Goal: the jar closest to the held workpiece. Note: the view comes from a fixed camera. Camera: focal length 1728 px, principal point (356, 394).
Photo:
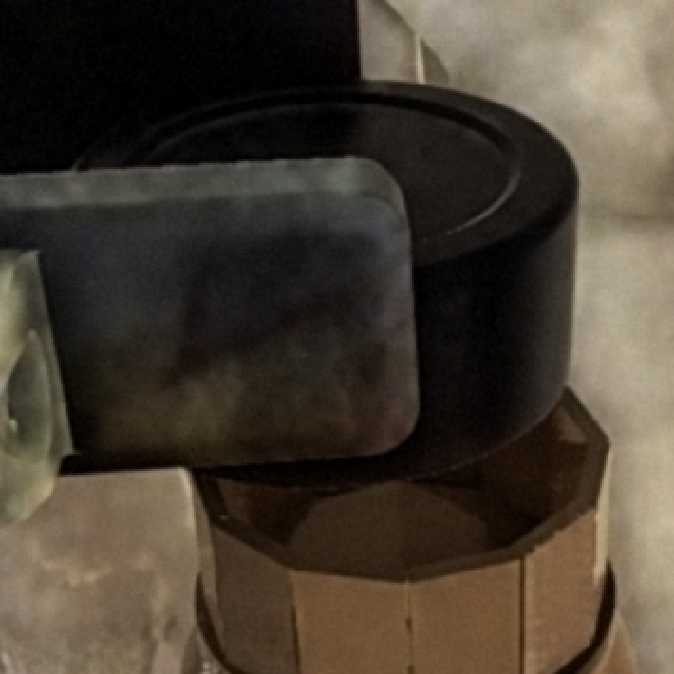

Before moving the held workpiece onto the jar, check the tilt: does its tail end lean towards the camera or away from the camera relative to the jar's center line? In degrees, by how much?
1° away
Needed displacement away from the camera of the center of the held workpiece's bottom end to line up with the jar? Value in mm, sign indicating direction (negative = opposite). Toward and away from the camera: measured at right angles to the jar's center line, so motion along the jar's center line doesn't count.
-3.0
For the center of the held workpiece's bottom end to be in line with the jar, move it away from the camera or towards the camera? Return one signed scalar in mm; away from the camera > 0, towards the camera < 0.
-3.0
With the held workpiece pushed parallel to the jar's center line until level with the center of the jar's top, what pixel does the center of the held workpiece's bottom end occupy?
(332, 434)
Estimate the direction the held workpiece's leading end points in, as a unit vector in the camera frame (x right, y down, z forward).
[0.03, 0.86, 0.52]
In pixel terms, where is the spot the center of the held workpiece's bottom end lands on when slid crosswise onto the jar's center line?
(396, 368)
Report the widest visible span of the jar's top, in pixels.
416
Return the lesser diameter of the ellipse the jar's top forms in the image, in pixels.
235
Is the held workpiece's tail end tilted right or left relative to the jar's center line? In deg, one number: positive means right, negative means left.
0
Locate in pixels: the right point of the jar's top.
(610, 440)
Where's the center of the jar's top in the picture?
(399, 449)
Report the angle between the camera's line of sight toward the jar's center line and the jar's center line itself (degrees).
56
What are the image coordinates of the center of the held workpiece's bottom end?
(327, 354)
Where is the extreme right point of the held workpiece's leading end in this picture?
(572, 344)
